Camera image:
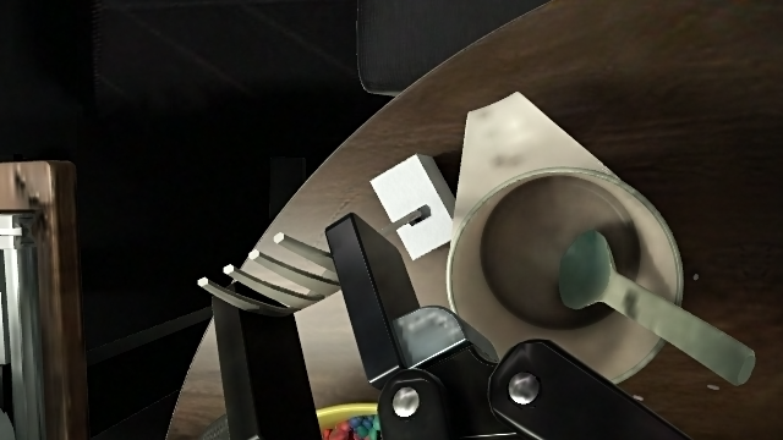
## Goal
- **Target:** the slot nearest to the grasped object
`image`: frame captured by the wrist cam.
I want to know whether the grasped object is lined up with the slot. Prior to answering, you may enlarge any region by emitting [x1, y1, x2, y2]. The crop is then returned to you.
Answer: [350, 170, 480, 300]
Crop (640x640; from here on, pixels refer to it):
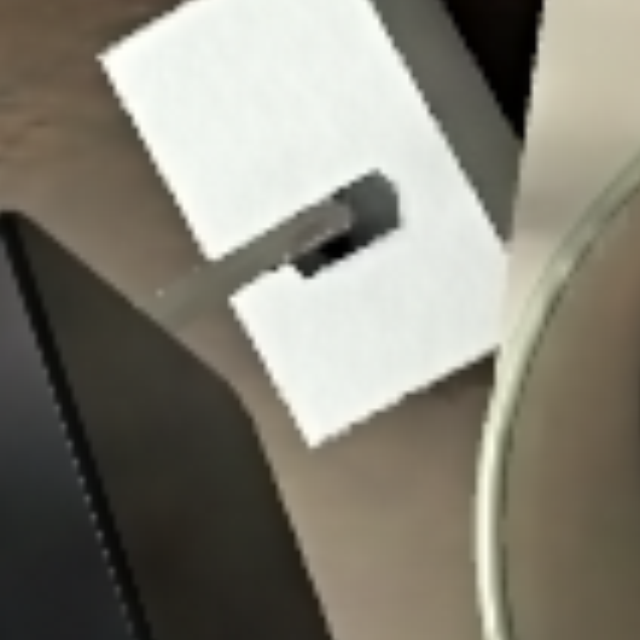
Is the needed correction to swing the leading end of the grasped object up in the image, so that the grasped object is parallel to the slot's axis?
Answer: No
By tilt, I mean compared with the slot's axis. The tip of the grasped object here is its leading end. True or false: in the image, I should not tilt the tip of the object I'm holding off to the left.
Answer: True
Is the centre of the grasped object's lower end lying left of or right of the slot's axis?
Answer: Right
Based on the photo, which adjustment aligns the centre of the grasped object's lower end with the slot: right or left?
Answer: Left
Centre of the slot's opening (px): (339, 224)
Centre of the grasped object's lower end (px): (303, 236)
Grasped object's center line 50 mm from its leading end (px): (179, 313)
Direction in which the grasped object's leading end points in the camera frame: [0.20, -0.11, 0.97]
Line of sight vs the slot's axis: 12°
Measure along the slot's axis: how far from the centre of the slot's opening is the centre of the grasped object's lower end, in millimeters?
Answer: Can't tell exactly when looking along the axis: roughly 7 to 38 mm. A side view would settle it.
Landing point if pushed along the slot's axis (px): (368, 220)
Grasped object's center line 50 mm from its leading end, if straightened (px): (151, 276)
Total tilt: 4°
